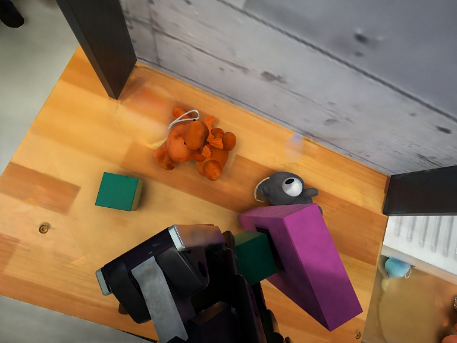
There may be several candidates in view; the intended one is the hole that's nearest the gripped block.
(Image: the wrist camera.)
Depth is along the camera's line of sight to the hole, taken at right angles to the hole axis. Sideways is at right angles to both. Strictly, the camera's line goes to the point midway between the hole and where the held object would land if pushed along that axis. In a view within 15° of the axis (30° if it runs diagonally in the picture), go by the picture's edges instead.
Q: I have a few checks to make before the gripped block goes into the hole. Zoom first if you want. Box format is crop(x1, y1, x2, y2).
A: crop(200, 200, 300, 300)
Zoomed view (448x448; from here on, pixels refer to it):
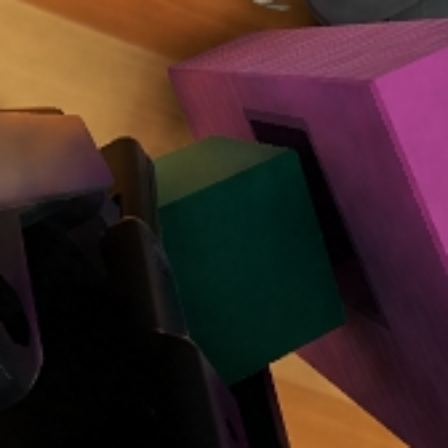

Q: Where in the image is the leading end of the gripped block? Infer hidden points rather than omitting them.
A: (277, 221)

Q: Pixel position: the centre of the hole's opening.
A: (308, 208)

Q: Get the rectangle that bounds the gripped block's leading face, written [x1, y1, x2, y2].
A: [214, 133, 350, 323]

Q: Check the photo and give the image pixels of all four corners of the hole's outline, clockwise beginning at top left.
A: (248, 118), (305, 130), (380, 316), (311, 275)

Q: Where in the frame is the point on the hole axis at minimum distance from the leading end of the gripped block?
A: (284, 220)

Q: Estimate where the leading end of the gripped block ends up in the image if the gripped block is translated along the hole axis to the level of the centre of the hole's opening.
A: (300, 209)

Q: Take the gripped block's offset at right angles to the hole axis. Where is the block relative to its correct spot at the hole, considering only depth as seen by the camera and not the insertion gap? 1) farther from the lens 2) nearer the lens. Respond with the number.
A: 1

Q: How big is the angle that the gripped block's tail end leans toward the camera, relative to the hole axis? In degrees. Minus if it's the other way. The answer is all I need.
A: 11.9

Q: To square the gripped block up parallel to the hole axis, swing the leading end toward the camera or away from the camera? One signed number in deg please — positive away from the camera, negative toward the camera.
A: -11.9

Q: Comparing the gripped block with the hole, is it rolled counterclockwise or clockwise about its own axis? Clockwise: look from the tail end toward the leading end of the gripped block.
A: clockwise

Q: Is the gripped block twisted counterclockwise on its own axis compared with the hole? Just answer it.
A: no

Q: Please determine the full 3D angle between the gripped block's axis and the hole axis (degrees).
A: 11.9°
